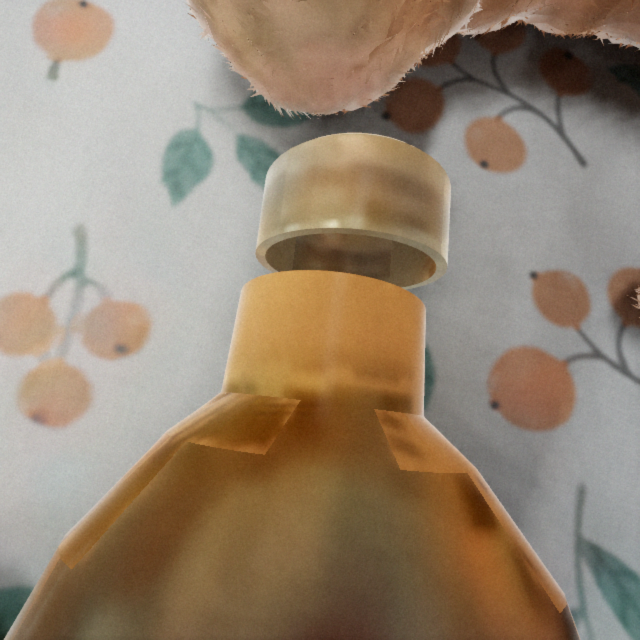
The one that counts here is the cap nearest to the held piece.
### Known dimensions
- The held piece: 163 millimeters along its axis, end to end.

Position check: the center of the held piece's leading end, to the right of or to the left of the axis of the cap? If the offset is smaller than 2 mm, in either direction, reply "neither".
left
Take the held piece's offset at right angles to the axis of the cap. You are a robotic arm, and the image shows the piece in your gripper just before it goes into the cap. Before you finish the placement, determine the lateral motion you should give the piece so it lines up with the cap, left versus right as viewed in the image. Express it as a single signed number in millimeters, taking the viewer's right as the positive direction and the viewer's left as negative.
+2.6 mm
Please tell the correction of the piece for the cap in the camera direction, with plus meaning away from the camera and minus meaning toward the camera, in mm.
+5.4 mm
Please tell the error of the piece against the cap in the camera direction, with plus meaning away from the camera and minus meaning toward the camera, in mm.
-5.4 mm
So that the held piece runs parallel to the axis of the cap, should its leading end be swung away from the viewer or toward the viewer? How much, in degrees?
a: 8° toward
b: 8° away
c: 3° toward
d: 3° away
a
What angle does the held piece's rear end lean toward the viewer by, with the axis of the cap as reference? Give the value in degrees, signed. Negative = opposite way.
8
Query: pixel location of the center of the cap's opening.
x=348, y=268
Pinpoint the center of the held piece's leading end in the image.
x=331, y=309
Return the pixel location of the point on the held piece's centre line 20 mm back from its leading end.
x=319, y=415
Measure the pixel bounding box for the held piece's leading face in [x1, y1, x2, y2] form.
[241, 270, 425, 333]
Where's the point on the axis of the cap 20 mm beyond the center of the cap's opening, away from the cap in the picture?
x=339, y=360
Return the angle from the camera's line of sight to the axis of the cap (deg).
72
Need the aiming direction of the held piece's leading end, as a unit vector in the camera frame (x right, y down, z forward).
[0.11, -0.95, 0.28]
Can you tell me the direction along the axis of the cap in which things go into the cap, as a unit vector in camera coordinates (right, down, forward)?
[0.10, -0.98, 0.14]
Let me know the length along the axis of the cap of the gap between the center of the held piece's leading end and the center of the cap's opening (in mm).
10.3
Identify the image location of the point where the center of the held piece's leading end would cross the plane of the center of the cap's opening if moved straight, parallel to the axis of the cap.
x=336, y=259
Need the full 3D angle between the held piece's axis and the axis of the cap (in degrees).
8
